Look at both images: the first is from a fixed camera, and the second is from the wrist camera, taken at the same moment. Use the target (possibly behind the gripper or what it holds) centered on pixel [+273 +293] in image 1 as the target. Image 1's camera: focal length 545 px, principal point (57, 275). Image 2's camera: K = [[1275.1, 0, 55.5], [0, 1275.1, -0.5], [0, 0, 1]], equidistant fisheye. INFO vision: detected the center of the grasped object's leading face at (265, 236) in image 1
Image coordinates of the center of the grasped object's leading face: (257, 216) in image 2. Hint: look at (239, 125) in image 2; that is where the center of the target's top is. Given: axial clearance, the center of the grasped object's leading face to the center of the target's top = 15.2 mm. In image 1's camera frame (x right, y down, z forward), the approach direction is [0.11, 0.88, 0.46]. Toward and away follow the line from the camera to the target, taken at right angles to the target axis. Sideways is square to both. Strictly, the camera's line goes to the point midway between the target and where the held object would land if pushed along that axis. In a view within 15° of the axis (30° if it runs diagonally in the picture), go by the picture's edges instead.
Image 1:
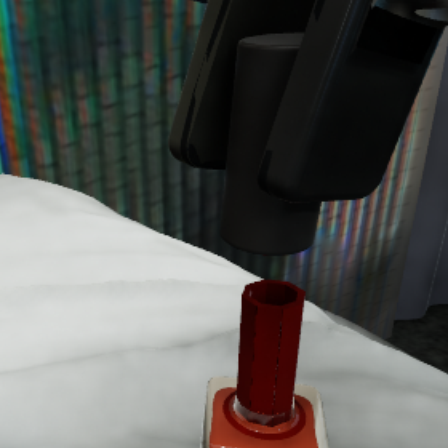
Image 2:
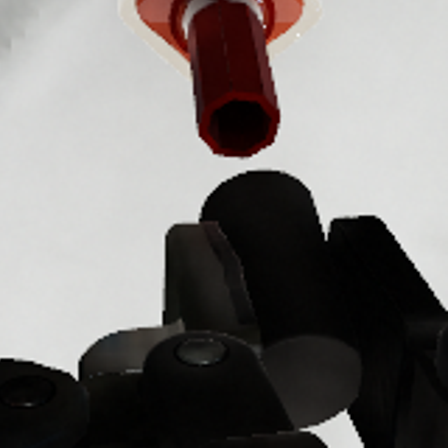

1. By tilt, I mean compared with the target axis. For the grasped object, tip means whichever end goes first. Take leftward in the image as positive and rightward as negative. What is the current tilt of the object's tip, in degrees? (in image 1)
3°

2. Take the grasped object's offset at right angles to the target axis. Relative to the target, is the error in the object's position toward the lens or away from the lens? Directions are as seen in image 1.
Toward the lens

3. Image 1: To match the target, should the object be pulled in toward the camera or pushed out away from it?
Pushed out

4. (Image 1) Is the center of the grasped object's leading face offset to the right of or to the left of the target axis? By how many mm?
2.3 mm left
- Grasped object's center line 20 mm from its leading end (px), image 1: (280, 130)
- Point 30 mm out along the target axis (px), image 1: (285, 151)
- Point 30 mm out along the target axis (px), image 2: (259, 256)
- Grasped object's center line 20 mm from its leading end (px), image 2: (279, 308)
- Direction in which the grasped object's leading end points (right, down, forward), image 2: [-0.02, -0.46, 0.89]
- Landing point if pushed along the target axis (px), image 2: (247, 153)
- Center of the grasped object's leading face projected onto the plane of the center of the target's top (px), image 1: (260, 304)

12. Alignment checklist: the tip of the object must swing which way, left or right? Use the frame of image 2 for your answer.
right

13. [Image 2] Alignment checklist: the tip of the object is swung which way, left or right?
left
